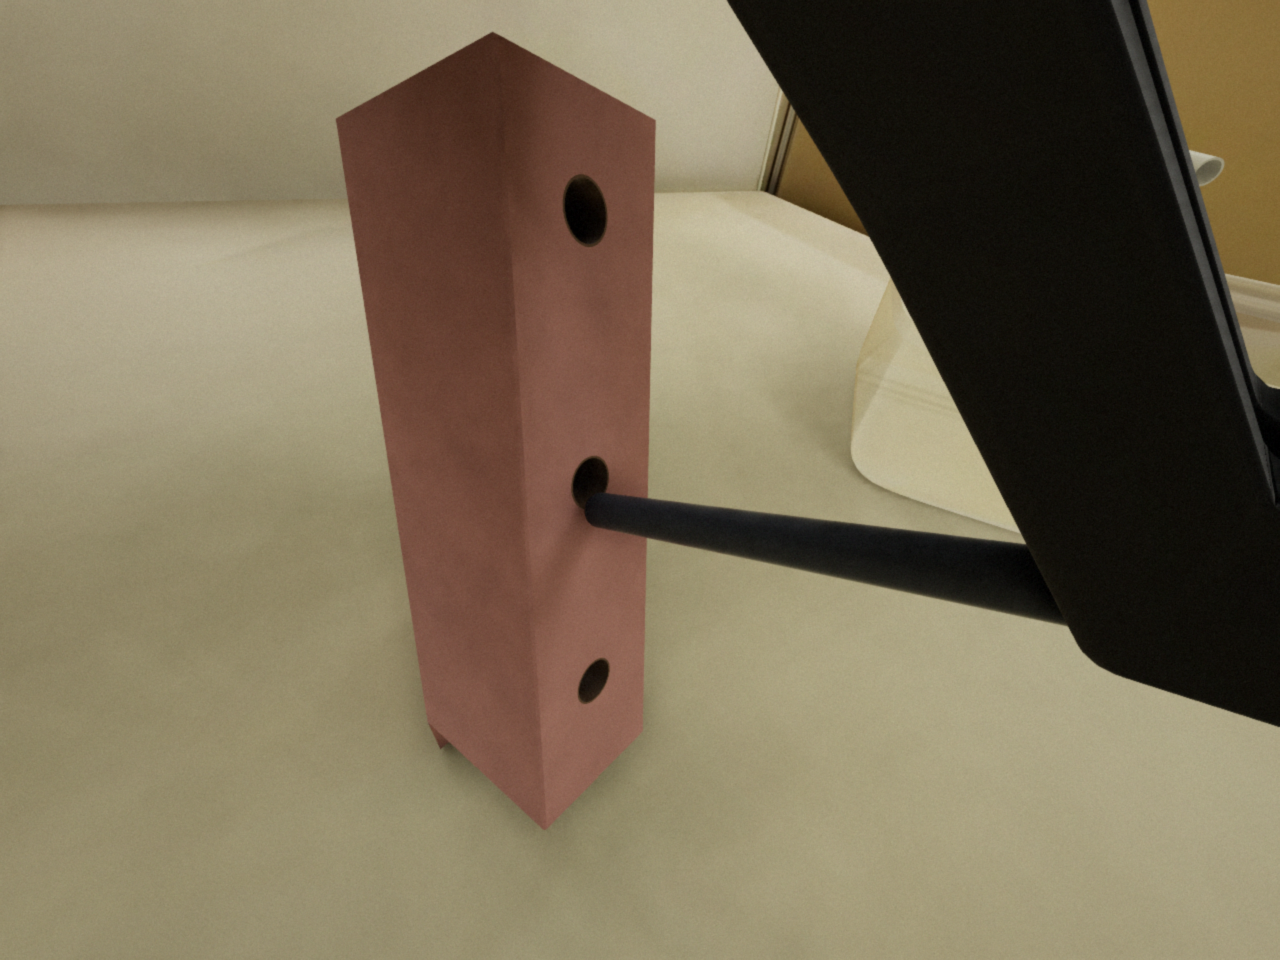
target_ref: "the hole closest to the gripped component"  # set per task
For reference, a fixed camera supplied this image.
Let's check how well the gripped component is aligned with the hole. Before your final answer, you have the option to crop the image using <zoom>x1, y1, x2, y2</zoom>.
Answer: <zoom>500, 380, 790, 670</zoom>
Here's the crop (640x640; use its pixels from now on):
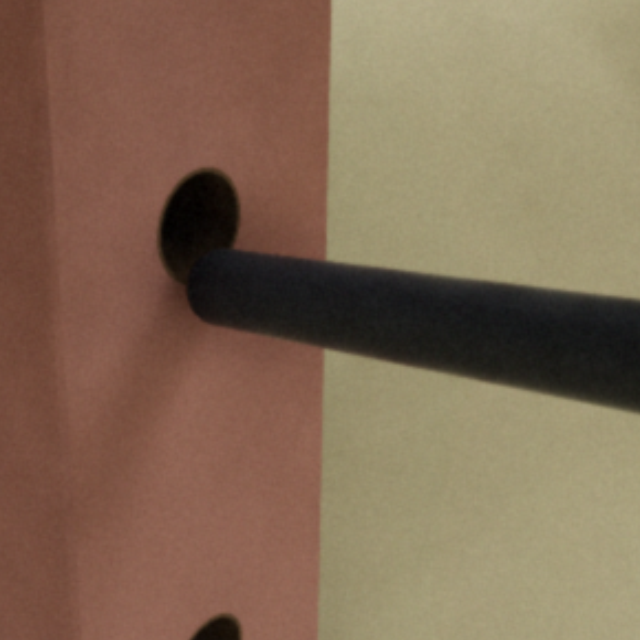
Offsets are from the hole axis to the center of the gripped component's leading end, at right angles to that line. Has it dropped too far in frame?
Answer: Yes
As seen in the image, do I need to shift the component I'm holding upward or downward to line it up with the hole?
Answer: upward
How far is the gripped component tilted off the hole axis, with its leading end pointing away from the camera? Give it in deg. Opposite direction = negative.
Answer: 13
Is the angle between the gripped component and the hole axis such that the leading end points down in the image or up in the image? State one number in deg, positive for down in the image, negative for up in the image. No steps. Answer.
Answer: 6
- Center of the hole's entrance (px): [200, 226]
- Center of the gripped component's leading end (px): [215, 286]
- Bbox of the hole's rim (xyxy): [161, 172, 237, 279]
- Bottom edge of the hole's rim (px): [184, 279]
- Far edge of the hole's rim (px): [233, 237]
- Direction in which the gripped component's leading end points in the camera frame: [-0.67, -0.06, 0.74]
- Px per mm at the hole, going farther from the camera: 9.1
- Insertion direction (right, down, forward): [-0.79, -0.20, 0.58]
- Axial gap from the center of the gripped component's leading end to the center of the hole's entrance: 2.4 mm
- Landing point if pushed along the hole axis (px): [192, 278]
